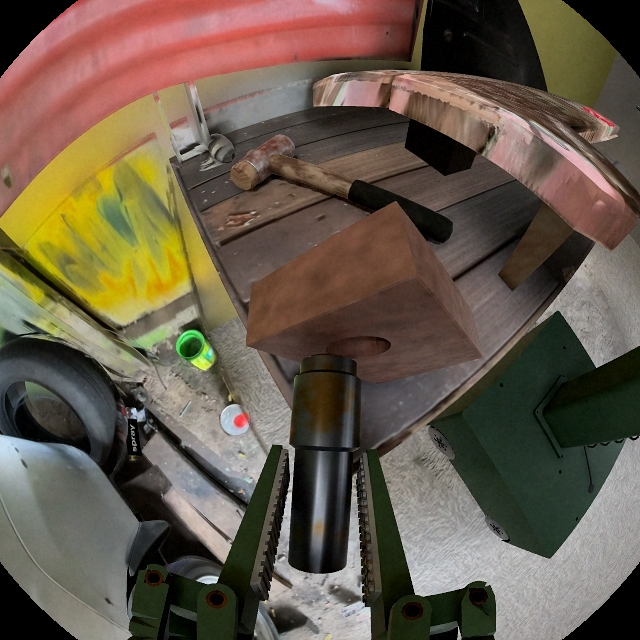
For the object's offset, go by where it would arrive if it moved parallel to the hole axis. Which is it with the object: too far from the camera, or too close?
Too close to the camera, 10.8 mm.
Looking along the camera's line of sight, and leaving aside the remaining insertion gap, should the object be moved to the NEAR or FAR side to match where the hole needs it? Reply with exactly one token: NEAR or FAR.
FAR
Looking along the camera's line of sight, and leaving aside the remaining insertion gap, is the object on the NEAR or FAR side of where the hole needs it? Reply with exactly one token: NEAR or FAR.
NEAR
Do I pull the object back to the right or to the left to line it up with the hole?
right
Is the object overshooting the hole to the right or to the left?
left
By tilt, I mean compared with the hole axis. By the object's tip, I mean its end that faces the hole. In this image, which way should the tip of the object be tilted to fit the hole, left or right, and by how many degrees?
Left, 5 degrees
